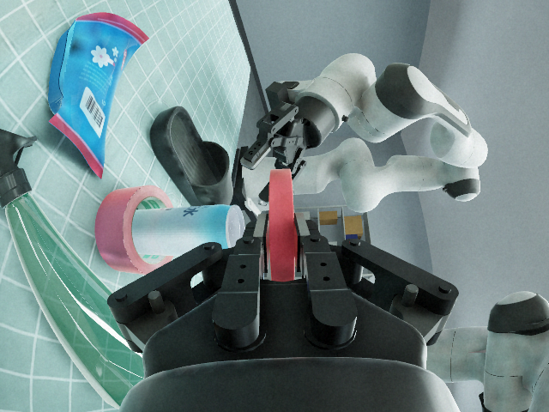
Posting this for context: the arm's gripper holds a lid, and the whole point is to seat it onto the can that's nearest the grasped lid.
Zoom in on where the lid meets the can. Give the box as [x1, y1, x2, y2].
[120, 130, 330, 340]
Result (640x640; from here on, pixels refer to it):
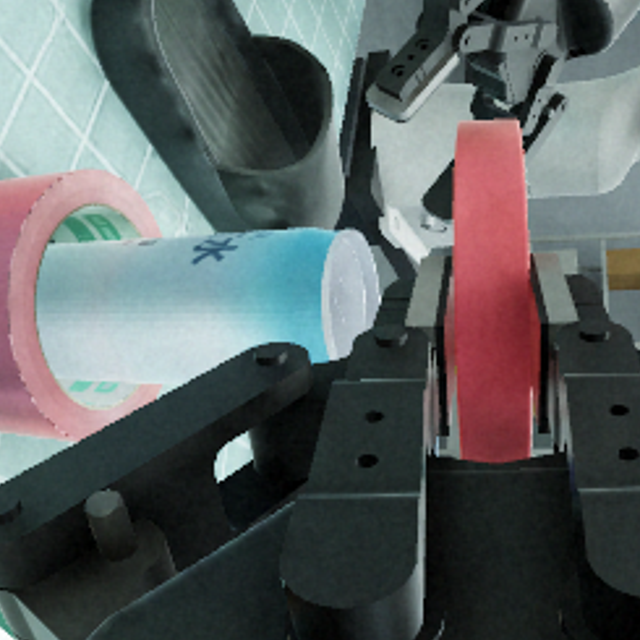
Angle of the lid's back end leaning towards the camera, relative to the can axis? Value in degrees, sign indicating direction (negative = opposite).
-9
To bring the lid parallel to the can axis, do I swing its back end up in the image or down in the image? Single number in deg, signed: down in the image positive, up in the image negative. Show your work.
Leading end at (464, 309)
10 mm back along its center line: (502, 308)
If it were straight, that would be at (502, 307)
The difference has a component of 0.5 px down in the image
At about 3.87 px/mm, that's 0.5 / 3.87 = 0.1 mm
Its back end leans asin(0.1 / 10) = 1° that way, so its leading end points up in the image
Final answer: -1
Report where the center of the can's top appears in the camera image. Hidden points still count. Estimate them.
(357, 307)
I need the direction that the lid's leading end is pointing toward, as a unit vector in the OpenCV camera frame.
[-1.00, 0.03, 0.03]
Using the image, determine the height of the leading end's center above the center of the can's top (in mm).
40.9 mm
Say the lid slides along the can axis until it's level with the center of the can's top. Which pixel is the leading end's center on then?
(317, 313)
